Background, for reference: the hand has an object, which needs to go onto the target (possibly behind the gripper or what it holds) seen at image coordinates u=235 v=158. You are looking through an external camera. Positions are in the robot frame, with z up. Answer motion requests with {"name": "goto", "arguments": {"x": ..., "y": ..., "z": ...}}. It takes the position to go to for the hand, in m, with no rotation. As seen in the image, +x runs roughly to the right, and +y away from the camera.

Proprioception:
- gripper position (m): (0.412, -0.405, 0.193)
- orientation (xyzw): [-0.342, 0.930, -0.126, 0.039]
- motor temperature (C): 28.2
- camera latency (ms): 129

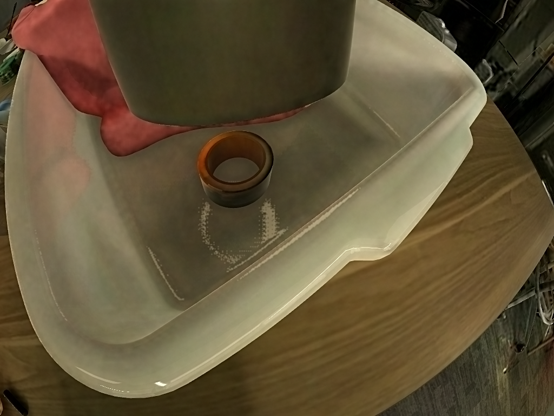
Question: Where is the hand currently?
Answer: (0.412, -0.405, 0.193)
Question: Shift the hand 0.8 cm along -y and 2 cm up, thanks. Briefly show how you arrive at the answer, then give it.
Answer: Now at (0.412, -0.405, 0.193)
Move by (0.000, -0.008, 0.020)
x: 0.412 + 0.000 = 0.412
y: -0.405 - 0.008 = -0.413
z: 0.193 + 0.020 = 0.213
So: {"name": "goto", "arguments": {"x": 0.412, "y": -0.413, "z": 0.213}}
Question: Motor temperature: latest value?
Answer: 28.2 C
